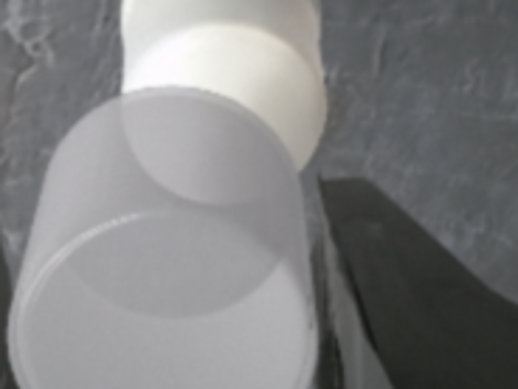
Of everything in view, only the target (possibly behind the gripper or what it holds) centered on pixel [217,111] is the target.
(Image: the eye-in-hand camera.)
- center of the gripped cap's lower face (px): (172, 208)
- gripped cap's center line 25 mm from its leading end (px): (163, 334)
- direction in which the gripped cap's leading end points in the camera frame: [0.03, -0.34, 0.94]
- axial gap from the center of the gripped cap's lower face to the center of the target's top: 21 mm
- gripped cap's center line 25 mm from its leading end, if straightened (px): (162, 335)
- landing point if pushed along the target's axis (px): (178, 128)
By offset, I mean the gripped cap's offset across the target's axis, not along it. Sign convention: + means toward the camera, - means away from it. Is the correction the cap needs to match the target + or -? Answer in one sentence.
The correction is +.
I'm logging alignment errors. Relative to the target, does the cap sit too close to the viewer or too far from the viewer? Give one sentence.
It sits too far from the viewer.
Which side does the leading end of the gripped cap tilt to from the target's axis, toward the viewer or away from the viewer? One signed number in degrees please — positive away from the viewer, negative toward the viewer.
0
